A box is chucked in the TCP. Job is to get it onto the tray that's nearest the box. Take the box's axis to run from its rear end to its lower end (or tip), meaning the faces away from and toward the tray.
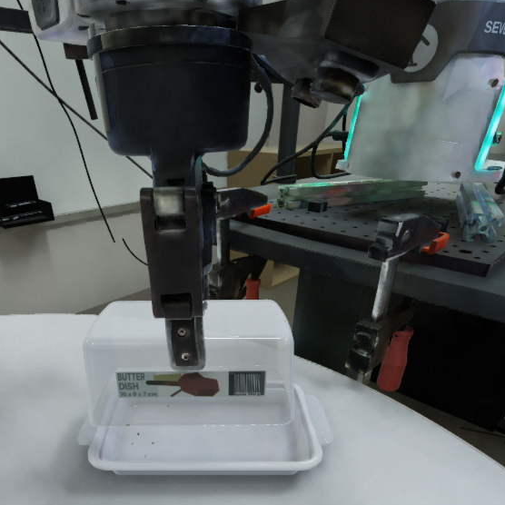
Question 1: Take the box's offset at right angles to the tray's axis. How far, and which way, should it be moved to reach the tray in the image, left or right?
9.0 mm right

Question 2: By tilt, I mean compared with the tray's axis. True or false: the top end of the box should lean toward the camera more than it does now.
True

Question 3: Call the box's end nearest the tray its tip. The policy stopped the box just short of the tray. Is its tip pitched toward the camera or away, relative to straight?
Its tip is pitched toward the camera.

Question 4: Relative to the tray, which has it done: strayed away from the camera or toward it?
away

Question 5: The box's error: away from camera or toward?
Away from the camera.

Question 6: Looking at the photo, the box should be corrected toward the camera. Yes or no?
Yes
